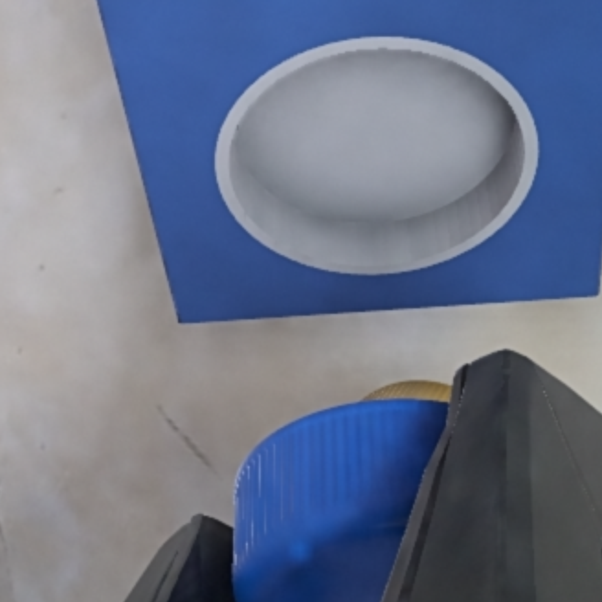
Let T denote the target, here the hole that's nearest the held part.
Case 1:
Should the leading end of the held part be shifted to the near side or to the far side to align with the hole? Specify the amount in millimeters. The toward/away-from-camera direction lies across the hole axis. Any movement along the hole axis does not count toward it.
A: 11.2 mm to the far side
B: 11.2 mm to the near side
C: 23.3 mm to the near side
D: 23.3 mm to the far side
B
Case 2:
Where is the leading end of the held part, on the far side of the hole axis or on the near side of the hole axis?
Far side
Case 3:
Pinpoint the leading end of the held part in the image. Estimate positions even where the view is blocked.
(398, 494)
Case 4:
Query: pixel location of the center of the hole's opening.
(375, 166)
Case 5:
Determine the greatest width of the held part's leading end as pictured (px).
329 px
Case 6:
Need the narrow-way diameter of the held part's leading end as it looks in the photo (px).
178 px
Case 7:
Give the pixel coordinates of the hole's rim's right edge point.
(524, 155)
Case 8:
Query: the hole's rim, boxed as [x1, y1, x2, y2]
[229, 49, 524, 265]
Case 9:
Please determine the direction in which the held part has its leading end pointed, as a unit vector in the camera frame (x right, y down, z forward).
[0.03, -0.70, 0.71]
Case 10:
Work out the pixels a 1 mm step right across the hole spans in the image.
9.7
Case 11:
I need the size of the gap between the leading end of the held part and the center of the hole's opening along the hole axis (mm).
31.8 mm
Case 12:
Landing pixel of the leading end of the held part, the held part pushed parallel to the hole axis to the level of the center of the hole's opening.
(379, 241)
